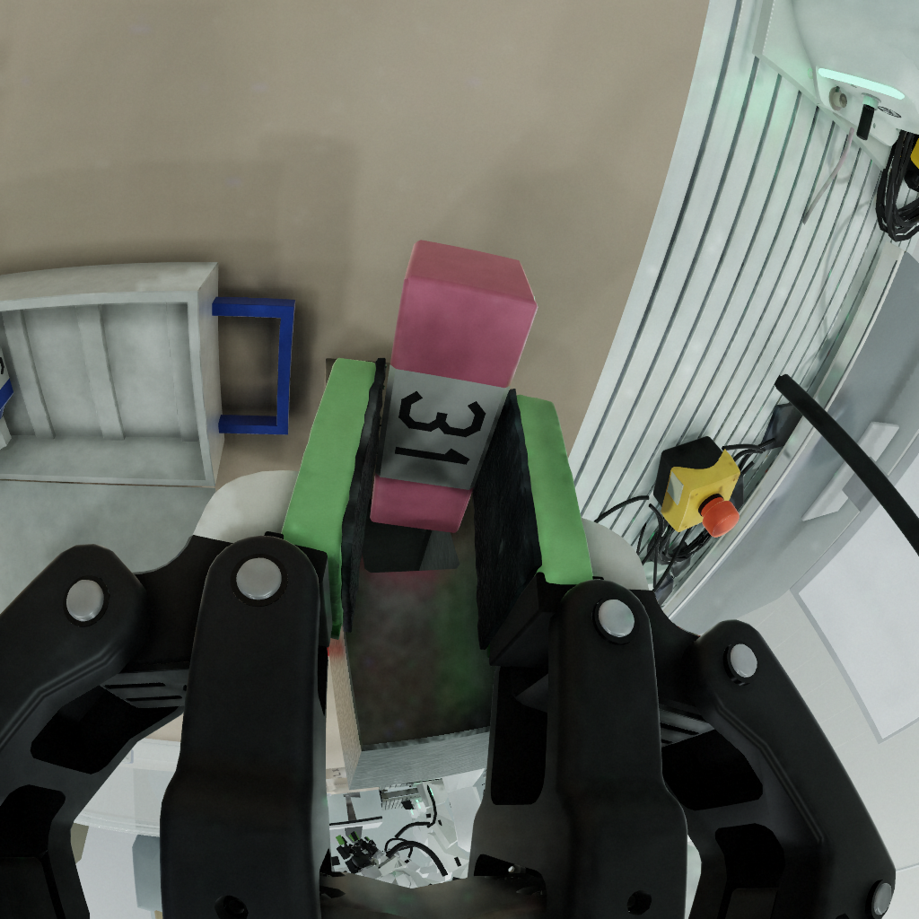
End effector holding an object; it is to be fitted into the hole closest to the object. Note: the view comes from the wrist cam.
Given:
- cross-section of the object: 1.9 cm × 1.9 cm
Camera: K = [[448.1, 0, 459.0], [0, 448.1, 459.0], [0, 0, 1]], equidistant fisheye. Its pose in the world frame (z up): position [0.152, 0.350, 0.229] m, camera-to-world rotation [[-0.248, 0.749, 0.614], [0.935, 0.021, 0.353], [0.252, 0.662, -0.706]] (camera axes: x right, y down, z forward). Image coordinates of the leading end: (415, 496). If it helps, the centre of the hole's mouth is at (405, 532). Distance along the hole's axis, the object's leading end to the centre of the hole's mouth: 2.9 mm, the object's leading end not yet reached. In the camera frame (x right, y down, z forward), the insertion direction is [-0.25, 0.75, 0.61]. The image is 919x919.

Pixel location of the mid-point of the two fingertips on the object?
(436, 416)
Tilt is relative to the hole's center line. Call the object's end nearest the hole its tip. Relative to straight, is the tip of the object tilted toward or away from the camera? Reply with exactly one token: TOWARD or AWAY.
AWAY
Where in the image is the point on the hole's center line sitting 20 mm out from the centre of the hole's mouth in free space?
(424, 464)
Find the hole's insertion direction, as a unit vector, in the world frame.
[1.00, 0.00, 0.00]
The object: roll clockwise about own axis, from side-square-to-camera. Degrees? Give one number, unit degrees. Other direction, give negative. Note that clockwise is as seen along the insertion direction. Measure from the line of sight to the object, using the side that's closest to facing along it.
-7
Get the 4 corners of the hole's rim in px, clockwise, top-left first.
(355, 499), (440, 499), (461, 568), (365, 572)
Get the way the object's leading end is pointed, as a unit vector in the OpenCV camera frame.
[-0.22, 0.70, 0.68]
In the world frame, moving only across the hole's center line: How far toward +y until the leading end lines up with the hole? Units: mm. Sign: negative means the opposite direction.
-3.3
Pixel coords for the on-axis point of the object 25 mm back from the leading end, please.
(436, 410)
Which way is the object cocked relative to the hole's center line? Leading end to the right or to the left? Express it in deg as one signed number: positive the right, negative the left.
1
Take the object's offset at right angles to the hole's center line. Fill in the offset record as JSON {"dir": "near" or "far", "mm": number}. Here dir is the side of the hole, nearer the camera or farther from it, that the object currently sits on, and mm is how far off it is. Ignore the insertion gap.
{"dir": "far", "mm": 8.7}
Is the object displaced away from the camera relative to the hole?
Yes
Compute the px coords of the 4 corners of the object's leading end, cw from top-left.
(379, 460), (456, 472), (457, 536), (369, 524)
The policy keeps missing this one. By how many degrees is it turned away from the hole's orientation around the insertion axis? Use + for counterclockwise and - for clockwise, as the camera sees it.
-13°
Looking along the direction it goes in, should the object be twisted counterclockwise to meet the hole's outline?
Yes.
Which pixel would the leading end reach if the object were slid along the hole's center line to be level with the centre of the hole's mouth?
(413, 505)
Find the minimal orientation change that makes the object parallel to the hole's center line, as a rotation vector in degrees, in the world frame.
[0, -4, -3]
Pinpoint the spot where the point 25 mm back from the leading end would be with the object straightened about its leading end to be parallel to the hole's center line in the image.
(440, 405)
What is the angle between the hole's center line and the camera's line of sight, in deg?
41
